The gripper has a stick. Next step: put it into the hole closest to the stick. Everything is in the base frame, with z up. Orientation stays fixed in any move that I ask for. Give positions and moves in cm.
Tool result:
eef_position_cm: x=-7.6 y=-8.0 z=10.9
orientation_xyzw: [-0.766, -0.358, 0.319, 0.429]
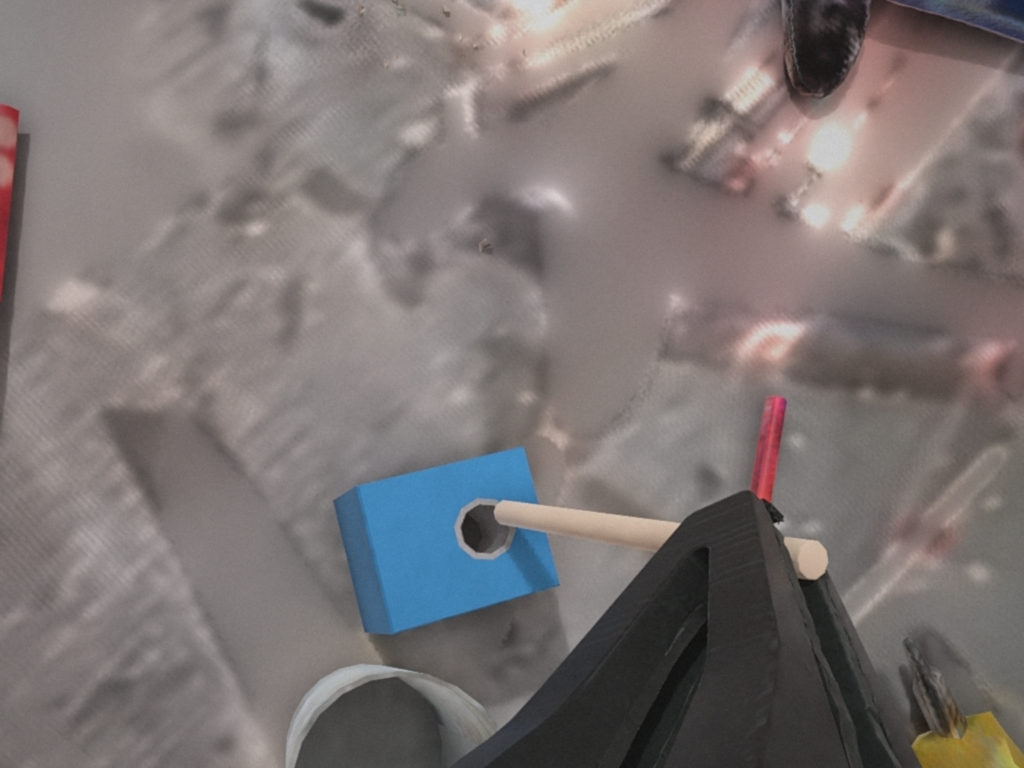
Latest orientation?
[-0.766, -0.358, 0.319, 0.429]
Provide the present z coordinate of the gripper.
10.9 cm
